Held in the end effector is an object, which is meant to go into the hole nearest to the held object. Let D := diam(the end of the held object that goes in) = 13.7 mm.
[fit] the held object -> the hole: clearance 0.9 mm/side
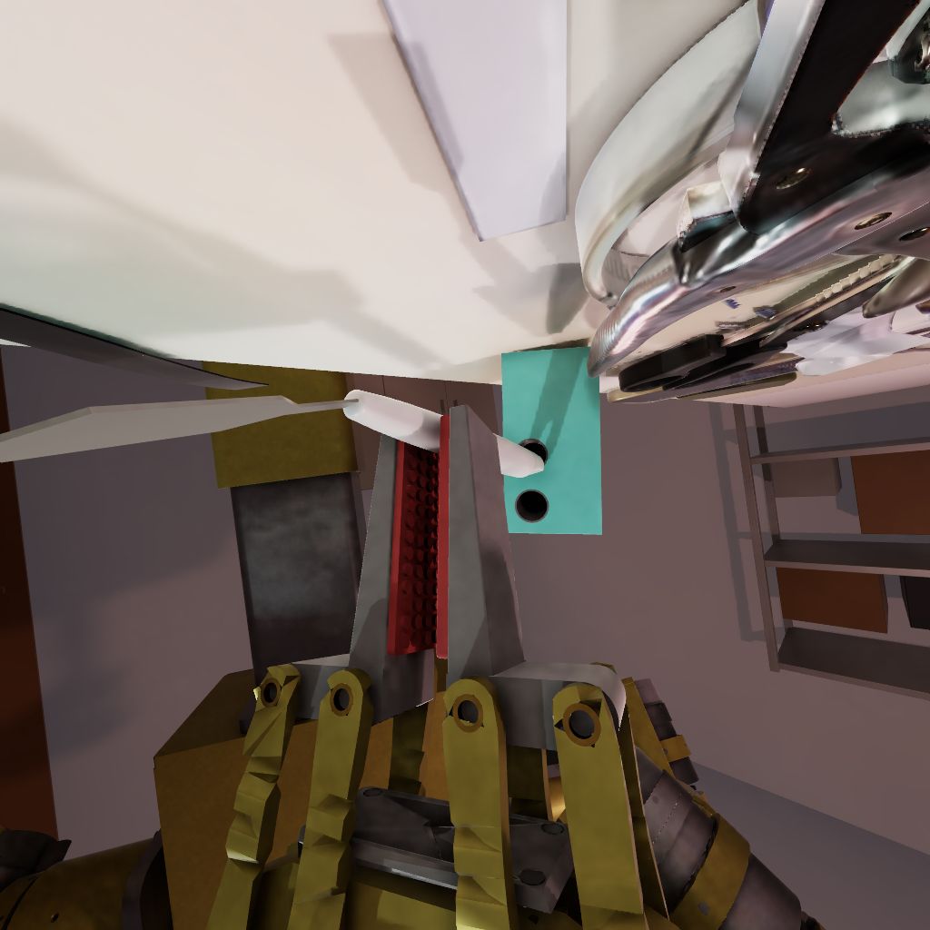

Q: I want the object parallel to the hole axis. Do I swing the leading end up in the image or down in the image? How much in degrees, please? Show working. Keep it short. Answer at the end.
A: Leading end at [534, 467]
50 mm back along its center line: [501, 456]
If it were straight, that would be at [530, 470]
The difference has a component of 13.9 px up in the image
At about 2.57 px/mm, that's 13.9 / 2.57 = 5.4 mm
Its rear end leans asin(5.4 / 50) = 6° that way, so its leading end points down in the image
So: Up, 6 degrees
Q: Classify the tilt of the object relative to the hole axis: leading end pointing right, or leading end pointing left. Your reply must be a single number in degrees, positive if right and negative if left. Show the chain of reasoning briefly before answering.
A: Leading end at [534, 467]
50 mm back along its center line: [501, 456]
If it were straight, that would be at [530, 470]
The difference has a component of 29.0 px left
At about 2.58 px/mm, that's 29.0 / 2.58 = 11.2 mm
Its rear end leans asin(11.2 / 50) = 13° that way, so its leading end points right
So: 13
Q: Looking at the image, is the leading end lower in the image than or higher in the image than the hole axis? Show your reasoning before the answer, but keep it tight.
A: Leading end at [534, 467], hole at [530, 455]
Gap along the axis ≈ 0.8 mm
Pushed straight in, it lands at [534, 467]
Its miss has a component of 12.2 px down in the image
Scale that way ≈ 1.96 px/mm
Offset = 12.2 / 1.96 = 6.2 mm
So: Lower
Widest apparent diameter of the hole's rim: 31 px
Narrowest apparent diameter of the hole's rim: 30 px
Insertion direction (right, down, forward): [0.20, -0.02, 0.98]
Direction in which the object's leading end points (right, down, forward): [0.42, 0.09, 0.90]
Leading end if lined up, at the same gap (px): [530, 455]
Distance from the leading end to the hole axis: 6.5 mm
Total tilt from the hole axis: 14 degrees
